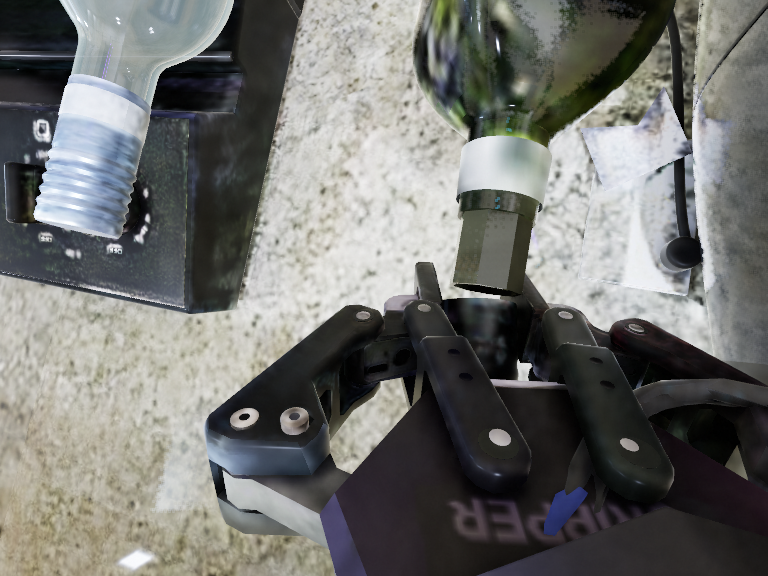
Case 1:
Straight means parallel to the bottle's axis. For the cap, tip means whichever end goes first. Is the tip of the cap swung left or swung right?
It's swung left.

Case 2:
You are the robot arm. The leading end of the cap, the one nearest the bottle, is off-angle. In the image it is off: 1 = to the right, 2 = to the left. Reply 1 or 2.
2

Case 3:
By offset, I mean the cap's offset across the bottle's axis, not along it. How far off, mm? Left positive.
3 mm

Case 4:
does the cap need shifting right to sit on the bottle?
yes

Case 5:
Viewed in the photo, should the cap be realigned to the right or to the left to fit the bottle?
Right

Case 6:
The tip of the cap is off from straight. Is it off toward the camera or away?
away

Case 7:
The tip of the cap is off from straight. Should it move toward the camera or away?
toward

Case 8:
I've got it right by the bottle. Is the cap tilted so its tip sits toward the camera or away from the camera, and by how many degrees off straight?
Tip away from the camera, 5°
